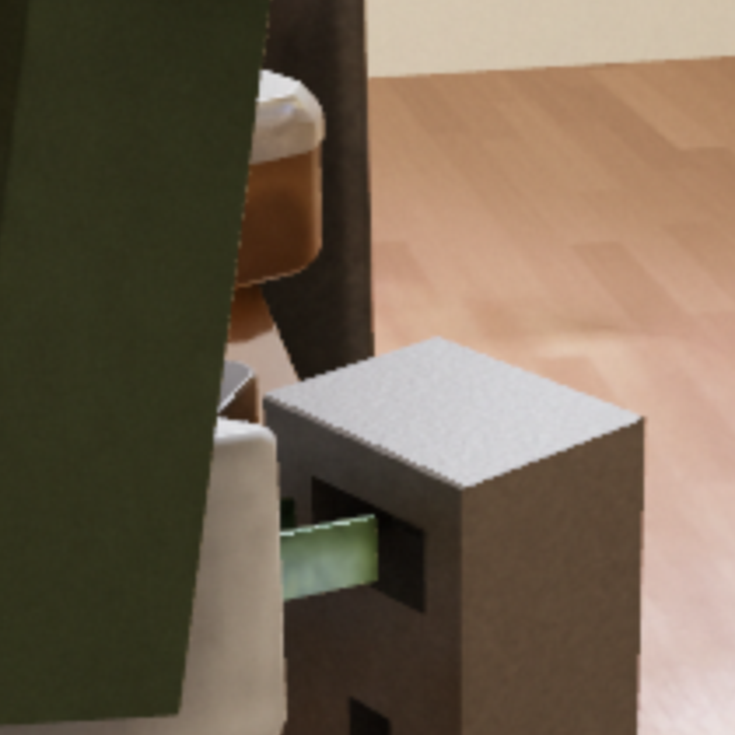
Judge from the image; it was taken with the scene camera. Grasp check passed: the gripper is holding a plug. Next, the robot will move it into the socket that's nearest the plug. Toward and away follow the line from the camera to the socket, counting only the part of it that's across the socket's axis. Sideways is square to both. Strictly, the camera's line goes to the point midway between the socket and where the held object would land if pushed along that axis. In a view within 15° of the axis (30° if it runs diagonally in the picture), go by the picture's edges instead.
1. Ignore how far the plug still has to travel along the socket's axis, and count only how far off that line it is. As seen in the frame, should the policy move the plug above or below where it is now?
Below

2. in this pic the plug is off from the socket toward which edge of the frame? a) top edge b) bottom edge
a

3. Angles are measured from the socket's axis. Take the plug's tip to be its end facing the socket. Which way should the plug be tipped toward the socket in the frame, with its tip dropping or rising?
rising

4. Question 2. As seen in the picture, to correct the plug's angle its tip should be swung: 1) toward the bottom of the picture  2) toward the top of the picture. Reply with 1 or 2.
2

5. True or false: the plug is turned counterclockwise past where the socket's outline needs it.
True

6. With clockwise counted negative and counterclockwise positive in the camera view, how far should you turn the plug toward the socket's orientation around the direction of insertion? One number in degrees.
-12°

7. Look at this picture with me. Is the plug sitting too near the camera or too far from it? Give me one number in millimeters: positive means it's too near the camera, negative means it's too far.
+0.9 mm
